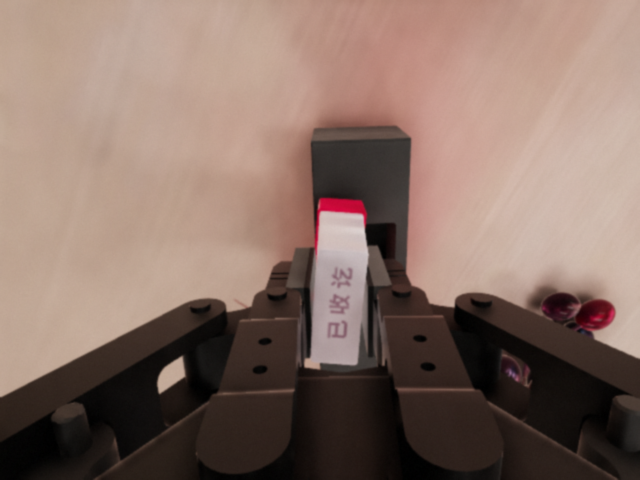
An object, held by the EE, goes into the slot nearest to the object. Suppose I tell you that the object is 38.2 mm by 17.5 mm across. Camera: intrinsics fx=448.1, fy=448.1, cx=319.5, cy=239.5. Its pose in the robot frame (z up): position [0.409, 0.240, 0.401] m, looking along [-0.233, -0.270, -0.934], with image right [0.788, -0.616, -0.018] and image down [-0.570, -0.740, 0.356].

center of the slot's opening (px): (371, 268)
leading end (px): (336, 244)
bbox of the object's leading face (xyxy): [312, 196, 363, 289]
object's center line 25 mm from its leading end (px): (337, 263)
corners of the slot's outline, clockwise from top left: (348, 224), (396, 222), (393, 309), (349, 310)
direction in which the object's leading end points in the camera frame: [0.03, -0.27, 0.96]
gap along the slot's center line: 0.3 cm
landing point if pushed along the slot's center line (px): (336, 241)
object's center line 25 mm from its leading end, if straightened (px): (338, 269)
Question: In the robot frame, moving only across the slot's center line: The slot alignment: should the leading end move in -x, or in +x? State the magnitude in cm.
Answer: 0.4 cm +x
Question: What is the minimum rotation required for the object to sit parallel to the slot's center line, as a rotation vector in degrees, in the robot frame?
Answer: [4, -3, 0]
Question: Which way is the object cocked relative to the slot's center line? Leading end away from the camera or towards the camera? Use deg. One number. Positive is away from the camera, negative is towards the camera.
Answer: +5
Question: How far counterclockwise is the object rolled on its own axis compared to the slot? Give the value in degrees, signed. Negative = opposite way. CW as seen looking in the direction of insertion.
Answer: -6
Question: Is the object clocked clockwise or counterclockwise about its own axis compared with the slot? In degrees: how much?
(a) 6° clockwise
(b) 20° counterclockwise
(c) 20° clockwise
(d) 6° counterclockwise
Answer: a
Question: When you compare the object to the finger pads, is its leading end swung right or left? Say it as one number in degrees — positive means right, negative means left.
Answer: 0
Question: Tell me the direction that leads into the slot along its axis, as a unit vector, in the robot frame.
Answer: [0.00, 0.00, -1.00]
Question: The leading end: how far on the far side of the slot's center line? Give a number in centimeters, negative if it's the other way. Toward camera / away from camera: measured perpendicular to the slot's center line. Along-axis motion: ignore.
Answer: -1.4
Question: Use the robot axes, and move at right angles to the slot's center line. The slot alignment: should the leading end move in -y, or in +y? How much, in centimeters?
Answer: 1.9 cm -y
